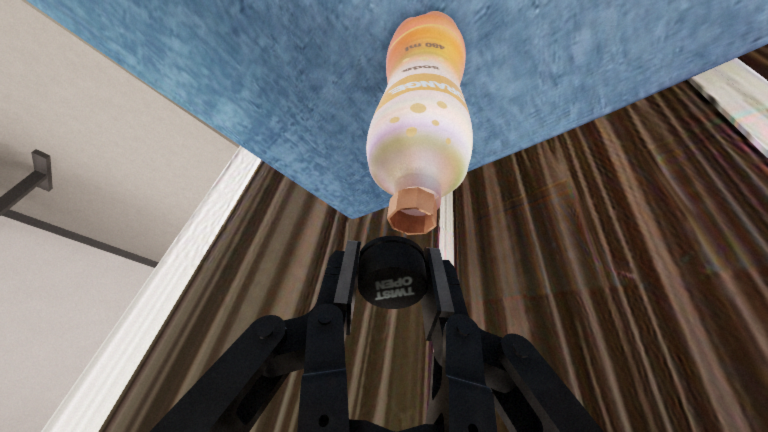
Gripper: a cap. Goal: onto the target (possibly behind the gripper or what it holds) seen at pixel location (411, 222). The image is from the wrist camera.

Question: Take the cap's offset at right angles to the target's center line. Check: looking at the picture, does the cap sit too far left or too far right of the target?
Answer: Too far left

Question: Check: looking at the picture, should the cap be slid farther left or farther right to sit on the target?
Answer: Farther right

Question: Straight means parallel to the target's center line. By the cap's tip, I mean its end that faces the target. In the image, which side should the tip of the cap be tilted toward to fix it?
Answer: Right

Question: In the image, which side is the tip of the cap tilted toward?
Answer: Left

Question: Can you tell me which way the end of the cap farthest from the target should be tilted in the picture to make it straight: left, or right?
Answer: Left

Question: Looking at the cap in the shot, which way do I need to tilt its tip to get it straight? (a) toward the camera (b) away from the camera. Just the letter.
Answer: a

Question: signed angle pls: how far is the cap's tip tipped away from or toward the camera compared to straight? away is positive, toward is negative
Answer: +18.6°

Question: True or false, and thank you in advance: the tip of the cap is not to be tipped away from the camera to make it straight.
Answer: True
